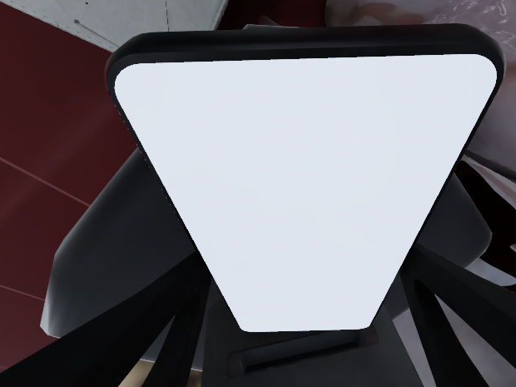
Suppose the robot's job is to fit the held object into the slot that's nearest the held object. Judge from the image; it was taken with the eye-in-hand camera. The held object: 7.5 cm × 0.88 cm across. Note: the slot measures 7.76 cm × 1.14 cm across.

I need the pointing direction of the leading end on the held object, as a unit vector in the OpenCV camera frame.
[0.02, 0.74, 0.67]

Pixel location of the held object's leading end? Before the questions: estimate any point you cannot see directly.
[304, 323]

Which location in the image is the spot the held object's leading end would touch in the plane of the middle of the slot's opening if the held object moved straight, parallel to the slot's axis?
[304, 343]

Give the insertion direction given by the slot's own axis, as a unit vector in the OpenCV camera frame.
[0.01, 0.86, 0.50]

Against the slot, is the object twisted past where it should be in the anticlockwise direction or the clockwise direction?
clockwise

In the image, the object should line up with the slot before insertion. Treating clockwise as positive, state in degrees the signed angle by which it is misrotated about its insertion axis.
+10.4°

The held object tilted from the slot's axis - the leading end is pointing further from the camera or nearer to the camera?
further

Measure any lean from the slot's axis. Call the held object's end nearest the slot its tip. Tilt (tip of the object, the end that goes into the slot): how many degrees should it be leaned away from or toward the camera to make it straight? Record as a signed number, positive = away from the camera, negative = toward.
-12.0°

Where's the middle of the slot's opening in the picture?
[304, 347]

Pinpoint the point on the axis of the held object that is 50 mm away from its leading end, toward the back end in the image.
[304, 289]

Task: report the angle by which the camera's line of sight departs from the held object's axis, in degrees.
15.2°

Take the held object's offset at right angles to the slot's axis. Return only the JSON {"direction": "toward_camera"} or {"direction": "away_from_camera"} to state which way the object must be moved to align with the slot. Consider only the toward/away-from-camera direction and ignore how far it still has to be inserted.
{"direction": "toward_camera"}

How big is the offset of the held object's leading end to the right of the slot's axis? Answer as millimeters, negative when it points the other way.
-0.1

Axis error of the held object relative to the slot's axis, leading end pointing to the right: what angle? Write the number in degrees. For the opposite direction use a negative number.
0.3

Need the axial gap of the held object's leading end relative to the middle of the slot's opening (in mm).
23.0 mm
